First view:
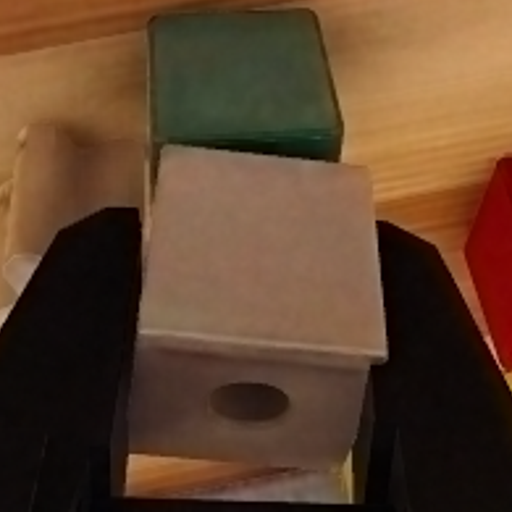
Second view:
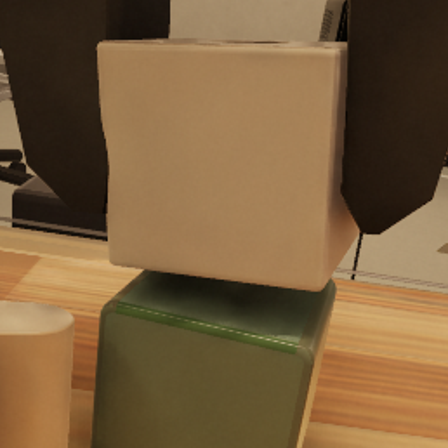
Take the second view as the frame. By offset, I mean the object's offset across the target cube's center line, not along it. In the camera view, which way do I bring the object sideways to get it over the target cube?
To the left
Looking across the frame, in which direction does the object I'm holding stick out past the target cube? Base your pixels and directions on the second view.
To the right.
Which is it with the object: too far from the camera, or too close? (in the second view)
Too far from the camera, 3.2 mm.
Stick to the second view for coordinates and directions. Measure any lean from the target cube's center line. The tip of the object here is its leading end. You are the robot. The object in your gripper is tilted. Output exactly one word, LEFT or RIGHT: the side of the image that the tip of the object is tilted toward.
RIGHT
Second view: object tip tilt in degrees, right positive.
8
